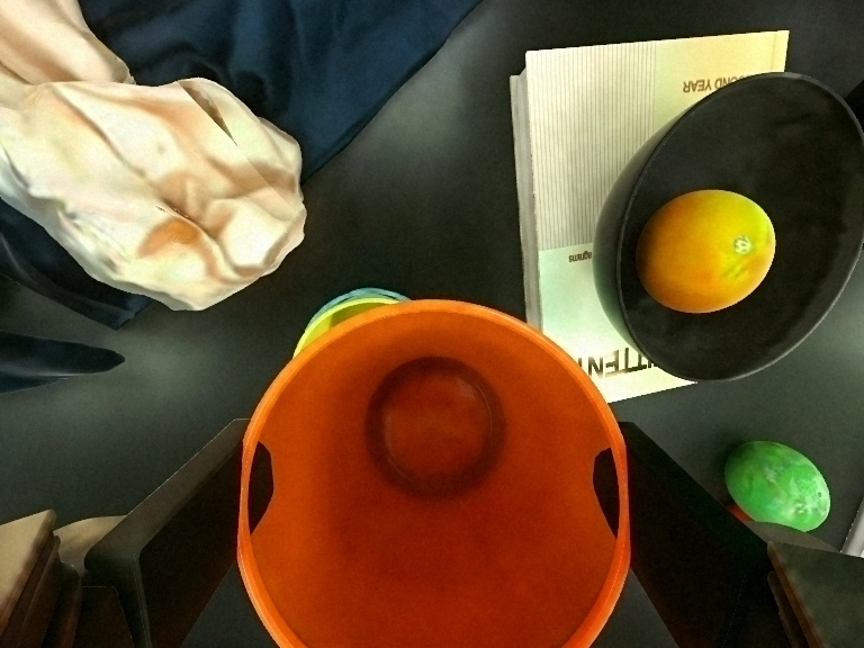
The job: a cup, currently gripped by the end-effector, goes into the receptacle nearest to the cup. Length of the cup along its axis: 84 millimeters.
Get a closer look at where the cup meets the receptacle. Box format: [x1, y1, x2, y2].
[210, 158, 700, 648]
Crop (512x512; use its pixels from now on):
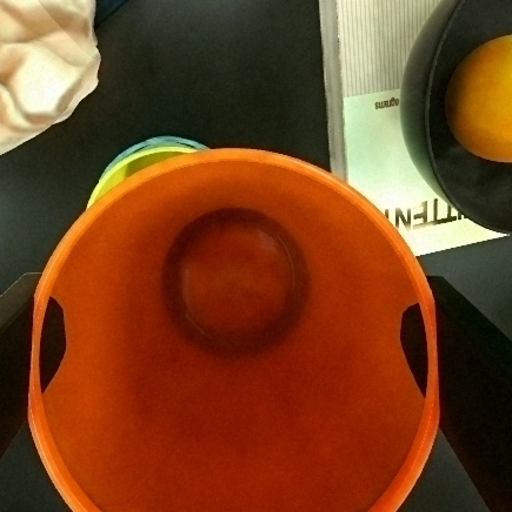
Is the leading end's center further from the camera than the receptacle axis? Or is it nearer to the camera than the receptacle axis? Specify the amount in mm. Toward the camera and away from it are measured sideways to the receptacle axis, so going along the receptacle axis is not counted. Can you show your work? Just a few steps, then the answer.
Leading end at (234, 278), receptacle at (171, 228)
Gap along the axis ≈ 33.8 mm
Pushed straight in, it lands at (221, 244)
Its miss has a component of 28.2 px further from the camera
Scale that way ≈ 1.93 px/mm
Offset = 28.2 / 1.93 = 14.6 mm
Final answer: 14.6 mm further
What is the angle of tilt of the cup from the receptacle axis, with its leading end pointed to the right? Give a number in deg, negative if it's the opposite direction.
7
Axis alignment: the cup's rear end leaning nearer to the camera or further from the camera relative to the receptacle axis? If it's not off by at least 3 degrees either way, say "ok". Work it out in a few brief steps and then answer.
If it were straight, the cup would be seen about 31° from end-on
It's seen about 9° from end-on
Its rear end leans 31 - 9 = 22° nearer to the camera, so its leading end points further from the camera
Final answer: nearer
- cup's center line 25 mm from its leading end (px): (234, 291)
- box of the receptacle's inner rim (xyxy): [89, 151, 246, 298]
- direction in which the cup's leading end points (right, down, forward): [0.01, 0.11, 0.99]
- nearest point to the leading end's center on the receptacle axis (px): (174, 261)
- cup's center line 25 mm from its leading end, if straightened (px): (248, 315)
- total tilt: 23 degrees
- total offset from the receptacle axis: 25.6 mm
